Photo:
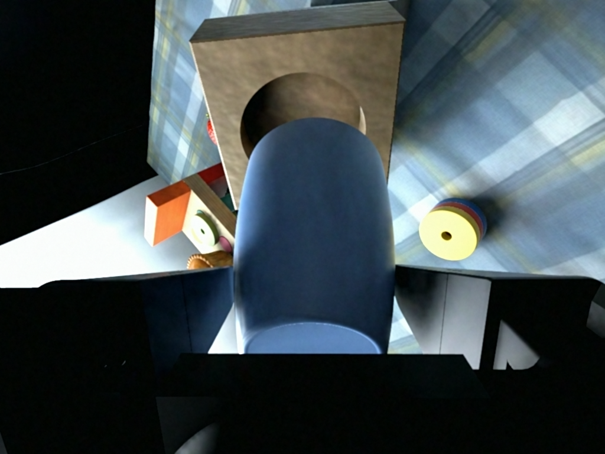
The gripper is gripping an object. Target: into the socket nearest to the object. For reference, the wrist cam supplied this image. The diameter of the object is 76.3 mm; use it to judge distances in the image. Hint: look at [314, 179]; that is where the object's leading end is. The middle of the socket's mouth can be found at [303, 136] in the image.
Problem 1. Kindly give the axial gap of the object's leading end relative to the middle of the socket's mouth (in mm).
32.4 mm
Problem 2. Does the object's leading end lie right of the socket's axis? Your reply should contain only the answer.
yes
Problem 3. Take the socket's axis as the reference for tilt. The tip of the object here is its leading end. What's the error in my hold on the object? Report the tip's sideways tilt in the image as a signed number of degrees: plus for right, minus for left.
3.4°
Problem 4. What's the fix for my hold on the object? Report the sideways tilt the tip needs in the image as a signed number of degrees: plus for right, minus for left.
-3.4°
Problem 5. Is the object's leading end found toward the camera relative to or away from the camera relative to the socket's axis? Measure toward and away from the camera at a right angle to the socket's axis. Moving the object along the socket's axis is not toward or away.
away
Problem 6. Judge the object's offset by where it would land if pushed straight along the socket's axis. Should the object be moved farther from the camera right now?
No
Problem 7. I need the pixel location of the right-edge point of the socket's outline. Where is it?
[365, 131]
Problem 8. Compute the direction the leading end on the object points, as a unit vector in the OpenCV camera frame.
[0.03, -0.69, 0.73]
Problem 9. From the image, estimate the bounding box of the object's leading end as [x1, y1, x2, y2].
[247, 116, 383, 228]
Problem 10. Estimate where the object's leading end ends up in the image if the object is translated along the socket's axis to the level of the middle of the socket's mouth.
[312, 150]
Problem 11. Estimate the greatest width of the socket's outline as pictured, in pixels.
126 px
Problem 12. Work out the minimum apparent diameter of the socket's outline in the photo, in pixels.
114 px
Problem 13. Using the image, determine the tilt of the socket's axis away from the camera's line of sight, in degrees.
28.5°
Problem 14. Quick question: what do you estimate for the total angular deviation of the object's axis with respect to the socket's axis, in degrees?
3.4°
